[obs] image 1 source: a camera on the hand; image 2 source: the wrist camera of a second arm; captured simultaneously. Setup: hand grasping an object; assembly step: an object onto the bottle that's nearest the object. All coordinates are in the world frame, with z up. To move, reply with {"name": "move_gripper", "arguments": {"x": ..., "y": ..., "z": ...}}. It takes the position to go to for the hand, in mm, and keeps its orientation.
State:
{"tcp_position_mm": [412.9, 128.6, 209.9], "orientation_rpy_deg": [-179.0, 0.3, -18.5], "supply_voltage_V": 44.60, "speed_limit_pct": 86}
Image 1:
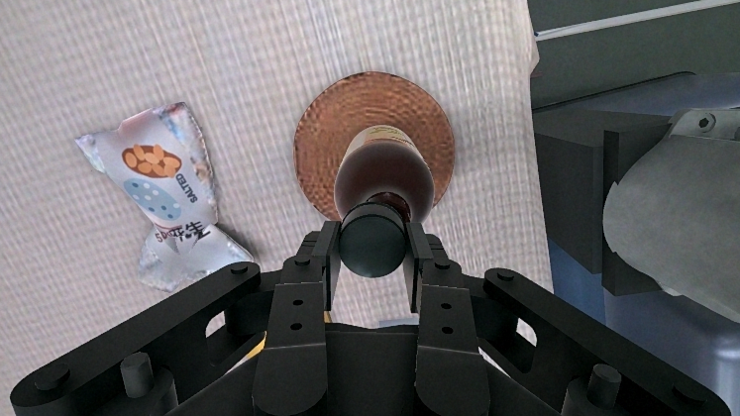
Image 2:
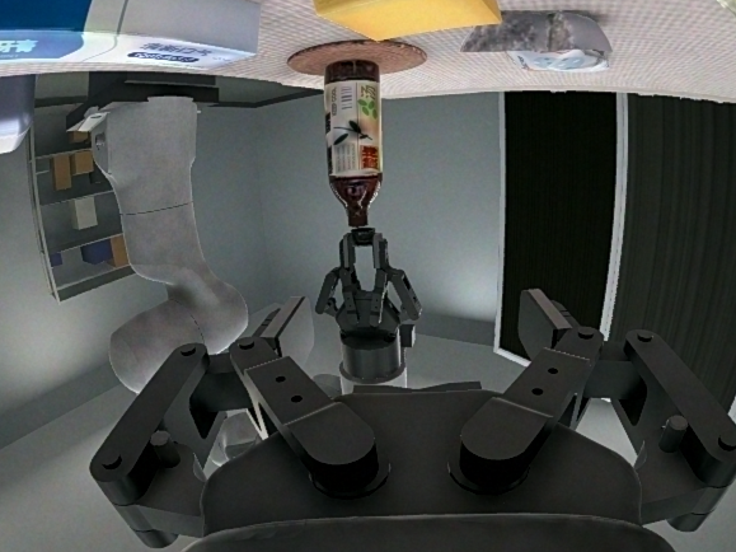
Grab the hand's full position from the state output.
[412.9, 128.6, 209.9]
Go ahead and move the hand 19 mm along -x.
{"name": "move_gripper", "arguments": {"x": 393.9, "y": 128.6, "z": 209.9}}
